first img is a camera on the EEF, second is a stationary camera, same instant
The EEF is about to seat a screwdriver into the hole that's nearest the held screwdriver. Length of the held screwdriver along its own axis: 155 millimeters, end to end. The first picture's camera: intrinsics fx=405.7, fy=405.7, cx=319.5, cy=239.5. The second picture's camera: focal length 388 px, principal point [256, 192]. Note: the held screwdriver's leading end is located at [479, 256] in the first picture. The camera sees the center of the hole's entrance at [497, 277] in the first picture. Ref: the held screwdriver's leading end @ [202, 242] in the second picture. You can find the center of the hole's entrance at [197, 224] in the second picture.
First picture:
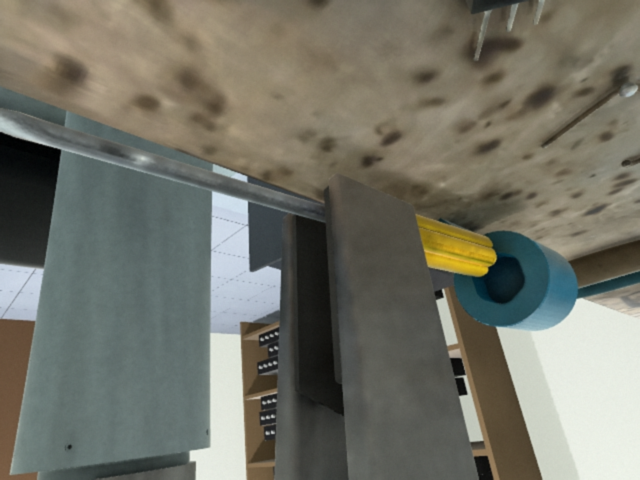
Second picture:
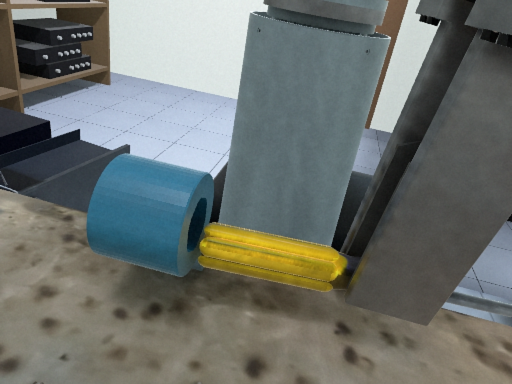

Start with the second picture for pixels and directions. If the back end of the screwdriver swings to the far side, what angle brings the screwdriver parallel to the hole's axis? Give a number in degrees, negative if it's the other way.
-6
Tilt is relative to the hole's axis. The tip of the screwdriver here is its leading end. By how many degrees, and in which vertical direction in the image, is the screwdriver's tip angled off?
2° down
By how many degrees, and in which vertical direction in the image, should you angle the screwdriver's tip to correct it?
2° up
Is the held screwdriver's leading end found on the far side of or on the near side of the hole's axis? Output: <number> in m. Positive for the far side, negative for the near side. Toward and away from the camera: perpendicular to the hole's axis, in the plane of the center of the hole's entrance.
0.0086
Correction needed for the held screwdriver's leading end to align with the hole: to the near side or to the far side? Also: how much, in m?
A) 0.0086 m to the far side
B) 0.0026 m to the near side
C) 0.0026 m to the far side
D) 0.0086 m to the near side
D
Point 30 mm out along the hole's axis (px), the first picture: [456, 265]
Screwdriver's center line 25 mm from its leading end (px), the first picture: [438, 245]
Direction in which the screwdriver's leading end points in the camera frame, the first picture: [0.81, 0.18, 0.56]
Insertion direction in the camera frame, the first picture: [0.74, 0.20, 0.65]
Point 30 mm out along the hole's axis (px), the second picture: [281, 245]
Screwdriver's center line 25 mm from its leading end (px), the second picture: [268, 256]
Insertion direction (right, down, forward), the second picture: [-0.97, -0.23, 0.11]
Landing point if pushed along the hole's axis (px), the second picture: [198, 241]
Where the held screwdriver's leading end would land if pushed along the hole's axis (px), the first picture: [481, 257]
